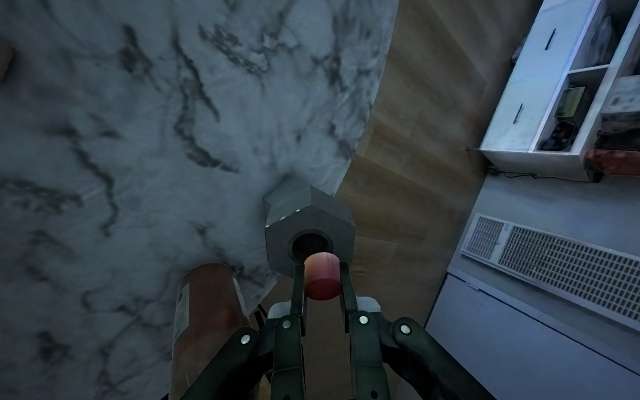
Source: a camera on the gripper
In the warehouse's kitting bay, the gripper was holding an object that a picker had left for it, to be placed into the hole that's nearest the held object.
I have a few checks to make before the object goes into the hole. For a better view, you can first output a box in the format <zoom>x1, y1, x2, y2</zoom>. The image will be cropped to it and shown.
<zoom>260, 200, 370, 310</zoom>
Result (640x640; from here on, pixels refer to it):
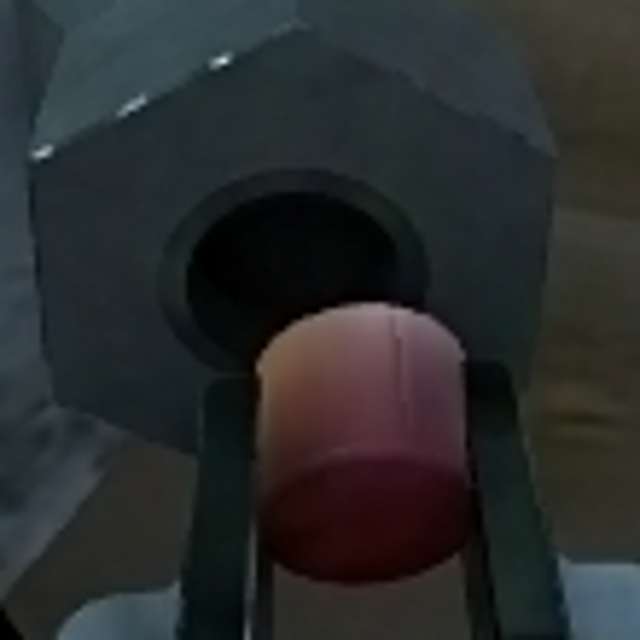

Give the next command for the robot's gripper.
Swing the object's back end 10 deg toward the viewer, pivoting on its leading end. Shift the object 7.4 mm to the left. Then slide it straight in.

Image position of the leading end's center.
[360, 374]

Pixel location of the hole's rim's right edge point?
[403, 275]

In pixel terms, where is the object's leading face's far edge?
[363, 439]

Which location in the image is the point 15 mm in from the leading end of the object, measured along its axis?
[369, 489]

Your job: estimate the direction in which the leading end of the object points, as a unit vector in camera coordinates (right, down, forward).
[-0.06, -0.58, 0.81]

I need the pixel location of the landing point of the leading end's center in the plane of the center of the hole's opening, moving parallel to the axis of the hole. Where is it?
[350, 276]

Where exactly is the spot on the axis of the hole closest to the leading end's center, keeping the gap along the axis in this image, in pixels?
[297, 383]

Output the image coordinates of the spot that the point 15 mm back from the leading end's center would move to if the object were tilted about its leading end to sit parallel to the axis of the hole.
[369, 472]

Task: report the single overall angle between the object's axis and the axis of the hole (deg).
10 deg

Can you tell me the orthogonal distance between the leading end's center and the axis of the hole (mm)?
7.4 mm
